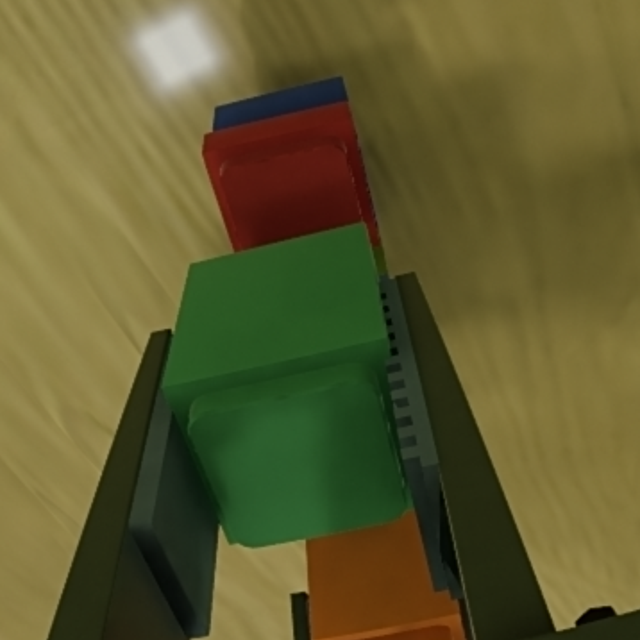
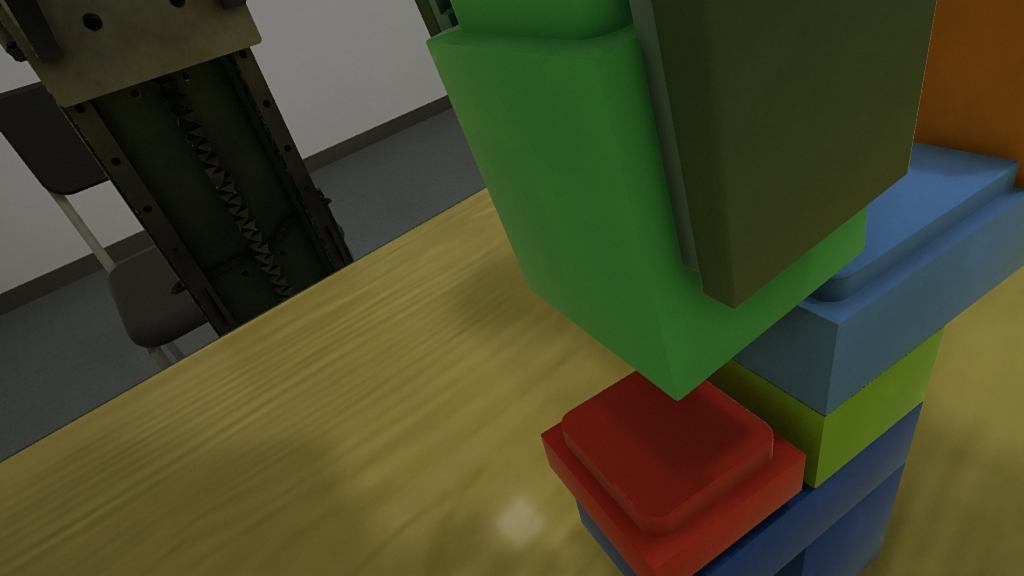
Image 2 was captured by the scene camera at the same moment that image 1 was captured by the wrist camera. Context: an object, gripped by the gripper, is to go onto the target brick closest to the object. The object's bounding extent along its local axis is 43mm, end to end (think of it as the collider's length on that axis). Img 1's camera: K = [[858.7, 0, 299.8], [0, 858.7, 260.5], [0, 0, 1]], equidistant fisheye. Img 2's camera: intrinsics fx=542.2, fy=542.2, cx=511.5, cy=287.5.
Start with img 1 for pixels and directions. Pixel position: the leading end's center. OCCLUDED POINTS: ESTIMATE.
x=298, y=318
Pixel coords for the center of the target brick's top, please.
x=294, y=212
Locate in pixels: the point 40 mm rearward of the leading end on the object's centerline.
x=301, y=458
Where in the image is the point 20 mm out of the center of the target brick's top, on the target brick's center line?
x=297, y=265
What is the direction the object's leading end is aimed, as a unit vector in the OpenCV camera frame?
[-0.01, -0.44, 0.90]
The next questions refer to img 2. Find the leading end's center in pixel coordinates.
x=678, y=271
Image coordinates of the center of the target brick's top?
x=660, y=425
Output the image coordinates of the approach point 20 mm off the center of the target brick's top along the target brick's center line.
x=651, y=337
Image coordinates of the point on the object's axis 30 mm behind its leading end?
x=636, y=62
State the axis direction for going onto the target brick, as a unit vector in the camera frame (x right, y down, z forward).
[0.22, 0.80, 0.56]
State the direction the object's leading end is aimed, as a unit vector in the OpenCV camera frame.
[0.33, 0.74, 0.59]
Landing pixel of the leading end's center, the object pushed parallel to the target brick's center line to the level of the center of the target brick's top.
x=686, y=416
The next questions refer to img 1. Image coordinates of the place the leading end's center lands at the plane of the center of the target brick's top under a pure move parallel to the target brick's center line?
x=293, y=231
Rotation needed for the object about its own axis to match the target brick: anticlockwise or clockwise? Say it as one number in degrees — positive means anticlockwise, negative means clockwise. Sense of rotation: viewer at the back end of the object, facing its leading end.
-1
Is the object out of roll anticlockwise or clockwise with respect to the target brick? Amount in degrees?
Anticlockwise, 1 deg
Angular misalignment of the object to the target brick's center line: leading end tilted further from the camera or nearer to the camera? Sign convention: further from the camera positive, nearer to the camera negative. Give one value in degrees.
7
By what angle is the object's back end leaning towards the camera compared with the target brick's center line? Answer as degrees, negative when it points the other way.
7
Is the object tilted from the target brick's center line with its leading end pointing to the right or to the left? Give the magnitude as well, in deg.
Right, 1 deg
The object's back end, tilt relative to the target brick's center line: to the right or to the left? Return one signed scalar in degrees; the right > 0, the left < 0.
-1
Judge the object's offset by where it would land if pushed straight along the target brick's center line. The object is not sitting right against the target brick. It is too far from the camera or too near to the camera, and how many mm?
Too far from the camera, by 4.8 mm.
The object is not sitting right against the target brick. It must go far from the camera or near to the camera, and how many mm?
Near to the camera, by 4.8 mm.
